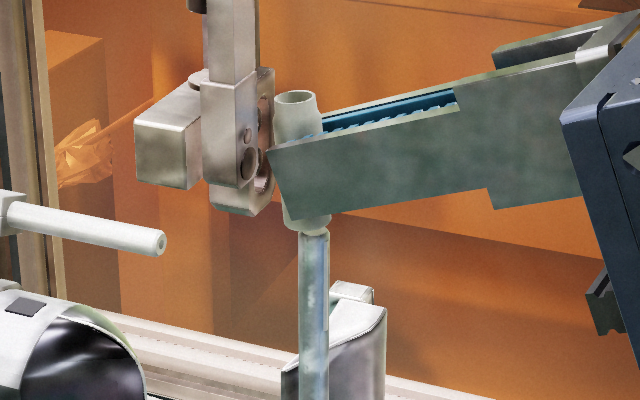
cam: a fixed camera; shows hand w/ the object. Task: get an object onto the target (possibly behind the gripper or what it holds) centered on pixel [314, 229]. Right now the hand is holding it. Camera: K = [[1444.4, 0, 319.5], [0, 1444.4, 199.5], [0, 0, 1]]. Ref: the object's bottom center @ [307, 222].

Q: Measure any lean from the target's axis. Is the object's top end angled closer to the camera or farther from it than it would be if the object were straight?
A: It's angled farther from the camera.
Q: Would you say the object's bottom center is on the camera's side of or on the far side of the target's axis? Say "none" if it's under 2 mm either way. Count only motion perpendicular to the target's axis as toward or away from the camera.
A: Camera's side
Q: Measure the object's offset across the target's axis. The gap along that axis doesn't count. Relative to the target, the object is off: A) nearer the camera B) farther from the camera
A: A
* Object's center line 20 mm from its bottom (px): [299, 141]
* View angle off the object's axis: 66 degrees
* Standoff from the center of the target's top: 3 mm
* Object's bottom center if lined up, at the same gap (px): [314, 217]
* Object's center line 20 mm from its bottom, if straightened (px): [307, 142]
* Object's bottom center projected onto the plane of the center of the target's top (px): [307, 234]
